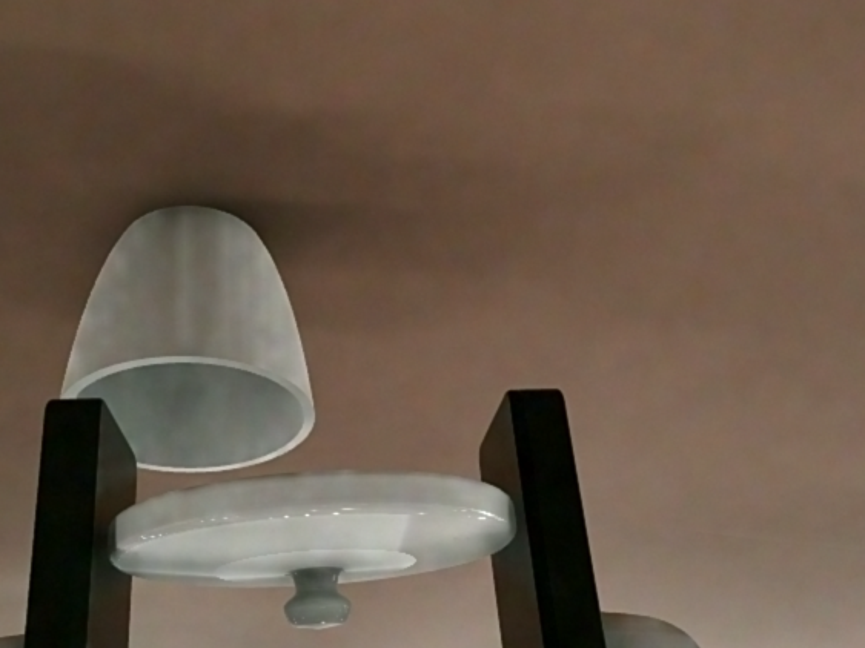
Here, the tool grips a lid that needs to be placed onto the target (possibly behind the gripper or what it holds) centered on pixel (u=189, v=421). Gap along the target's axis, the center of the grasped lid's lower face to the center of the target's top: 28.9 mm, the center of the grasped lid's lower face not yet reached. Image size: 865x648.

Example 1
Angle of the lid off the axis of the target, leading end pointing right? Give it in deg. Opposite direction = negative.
-1
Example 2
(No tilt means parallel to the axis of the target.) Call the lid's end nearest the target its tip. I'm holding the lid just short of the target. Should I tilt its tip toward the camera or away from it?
Away from the camera.
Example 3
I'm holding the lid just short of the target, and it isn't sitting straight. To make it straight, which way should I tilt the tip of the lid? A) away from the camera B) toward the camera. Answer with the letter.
A
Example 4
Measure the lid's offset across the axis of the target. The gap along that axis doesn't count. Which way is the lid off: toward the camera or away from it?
Toward the camera, 28.0 mm.
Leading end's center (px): [312, 521]
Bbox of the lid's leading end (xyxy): [108, 466, 512, 557]
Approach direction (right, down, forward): [-0.06, -0.88, 0.47]
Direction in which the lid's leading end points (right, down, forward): [-0.07, -0.94, 0.34]
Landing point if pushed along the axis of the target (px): [303, 332]
